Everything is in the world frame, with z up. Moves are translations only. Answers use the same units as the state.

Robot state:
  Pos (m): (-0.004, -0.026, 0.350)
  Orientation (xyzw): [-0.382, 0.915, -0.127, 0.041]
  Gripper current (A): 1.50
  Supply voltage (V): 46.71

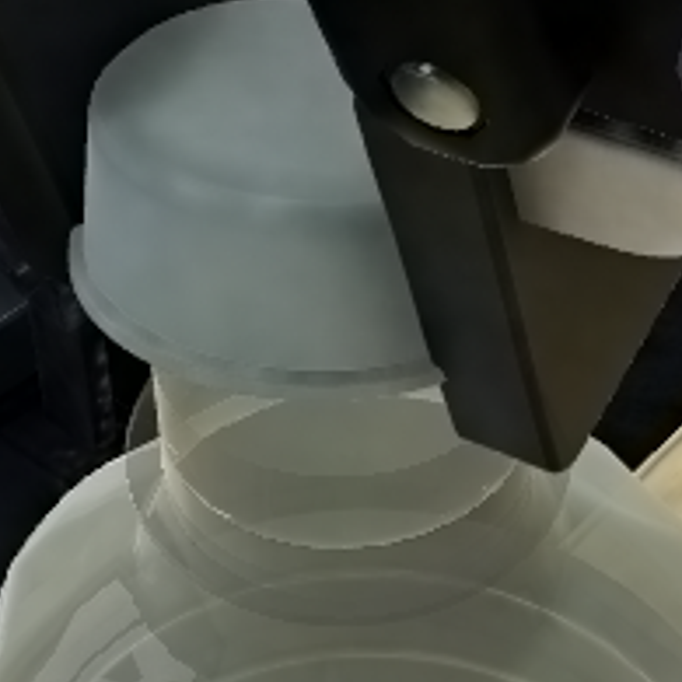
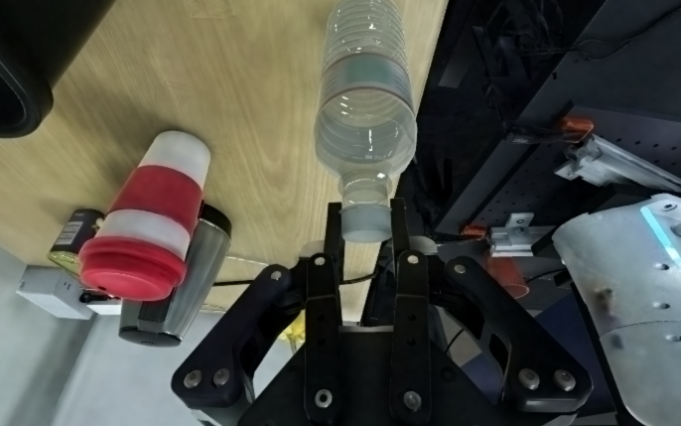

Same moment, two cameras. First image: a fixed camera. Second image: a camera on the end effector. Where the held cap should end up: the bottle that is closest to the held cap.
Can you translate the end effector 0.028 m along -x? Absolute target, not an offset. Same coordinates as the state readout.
(-0.032, -0.026, 0.350)

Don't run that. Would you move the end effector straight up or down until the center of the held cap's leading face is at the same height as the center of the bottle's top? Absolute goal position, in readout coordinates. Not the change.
(-0.004, -0.026, 0.334)
